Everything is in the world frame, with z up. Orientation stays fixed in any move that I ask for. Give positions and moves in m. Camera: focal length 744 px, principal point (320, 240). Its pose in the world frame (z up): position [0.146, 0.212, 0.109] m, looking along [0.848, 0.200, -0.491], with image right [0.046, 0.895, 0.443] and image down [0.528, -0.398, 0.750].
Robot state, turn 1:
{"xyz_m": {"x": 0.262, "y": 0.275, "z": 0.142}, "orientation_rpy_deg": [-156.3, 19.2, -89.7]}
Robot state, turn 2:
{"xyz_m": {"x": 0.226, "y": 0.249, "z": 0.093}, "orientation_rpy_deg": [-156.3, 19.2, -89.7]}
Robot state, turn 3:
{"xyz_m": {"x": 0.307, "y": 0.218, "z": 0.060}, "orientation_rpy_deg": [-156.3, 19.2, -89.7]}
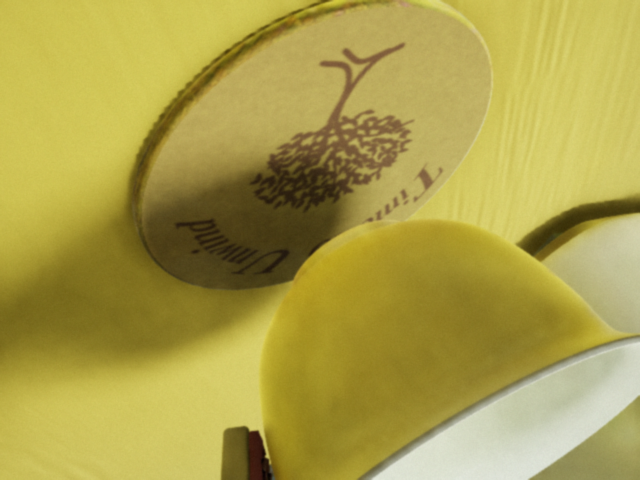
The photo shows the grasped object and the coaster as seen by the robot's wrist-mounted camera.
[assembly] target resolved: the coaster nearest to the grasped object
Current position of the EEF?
{"x": 0.307, "y": 0.218, "z": 0.060}
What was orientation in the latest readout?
[-156.3, 19.2, -89.7]
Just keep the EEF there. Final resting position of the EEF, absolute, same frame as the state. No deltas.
{"x": 0.307, "y": 0.218, "z": 0.060}
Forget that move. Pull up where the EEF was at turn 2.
{"x": 0.226, "y": 0.249, "z": 0.093}
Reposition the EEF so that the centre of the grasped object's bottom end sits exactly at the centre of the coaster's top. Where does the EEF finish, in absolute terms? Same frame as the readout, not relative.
{"x": 0.300, "y": 0.224, "z": 0.036}
